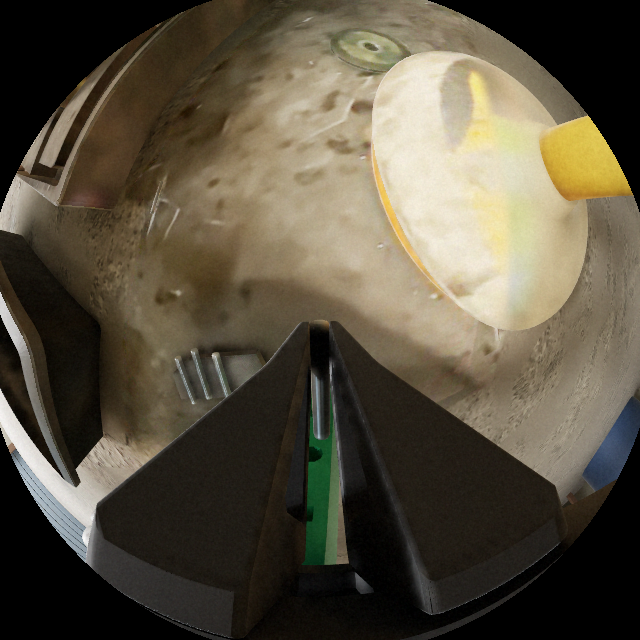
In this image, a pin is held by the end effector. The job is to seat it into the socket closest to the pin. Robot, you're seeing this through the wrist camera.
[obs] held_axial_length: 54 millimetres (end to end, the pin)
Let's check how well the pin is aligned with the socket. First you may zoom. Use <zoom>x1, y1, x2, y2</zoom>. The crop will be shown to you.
<zoom>260, 370, 410, 520</zoom>
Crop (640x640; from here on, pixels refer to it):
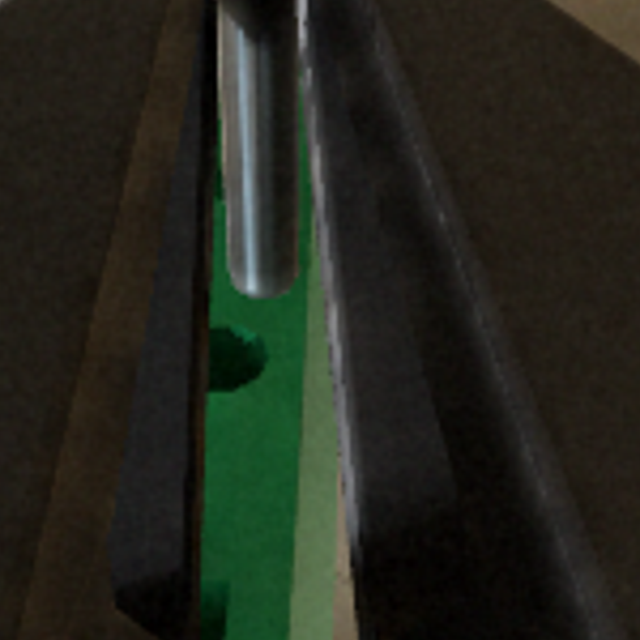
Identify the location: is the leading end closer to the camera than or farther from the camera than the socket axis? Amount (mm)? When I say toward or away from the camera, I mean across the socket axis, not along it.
9.1 mm closer
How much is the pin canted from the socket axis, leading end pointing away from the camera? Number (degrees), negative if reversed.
2
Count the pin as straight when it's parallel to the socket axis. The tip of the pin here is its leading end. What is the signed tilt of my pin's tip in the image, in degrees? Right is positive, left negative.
-6°
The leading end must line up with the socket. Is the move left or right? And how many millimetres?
6.5 mm left
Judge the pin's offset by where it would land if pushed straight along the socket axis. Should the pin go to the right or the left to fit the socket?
It should go to the left.
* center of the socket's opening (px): (223, 358)
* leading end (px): (264, 281)
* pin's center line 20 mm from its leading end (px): (260, 135)
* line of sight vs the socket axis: 42 deg
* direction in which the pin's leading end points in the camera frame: [0.02, 0.96, 0.28]
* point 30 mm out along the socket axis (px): (181, 179)
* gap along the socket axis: 21.0 mm
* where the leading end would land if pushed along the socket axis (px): (287, 400)
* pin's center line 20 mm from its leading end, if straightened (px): (237, 134)
